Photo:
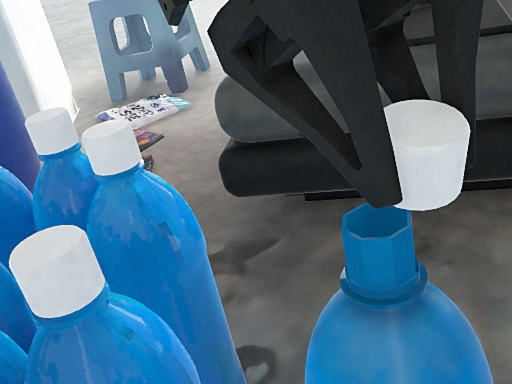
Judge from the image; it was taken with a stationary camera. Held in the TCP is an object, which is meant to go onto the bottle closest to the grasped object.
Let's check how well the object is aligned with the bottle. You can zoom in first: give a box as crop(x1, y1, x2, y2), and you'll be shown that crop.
crop(252, 60, 512, 320)
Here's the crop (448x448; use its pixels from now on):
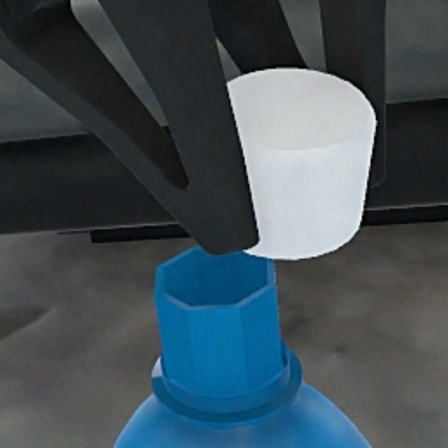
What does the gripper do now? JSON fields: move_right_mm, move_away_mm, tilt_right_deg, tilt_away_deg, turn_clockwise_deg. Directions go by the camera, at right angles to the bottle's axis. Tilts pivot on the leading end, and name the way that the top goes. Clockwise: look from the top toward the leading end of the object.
{"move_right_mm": -14.2, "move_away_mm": -7.9, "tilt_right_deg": -7, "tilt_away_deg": 10, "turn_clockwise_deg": 0}
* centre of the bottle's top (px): (213,275)
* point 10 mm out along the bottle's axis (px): (208,233)
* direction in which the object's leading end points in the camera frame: [0.11, 0.77, 0.62]
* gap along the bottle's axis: 0.010 m
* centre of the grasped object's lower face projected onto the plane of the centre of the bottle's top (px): (283,249)
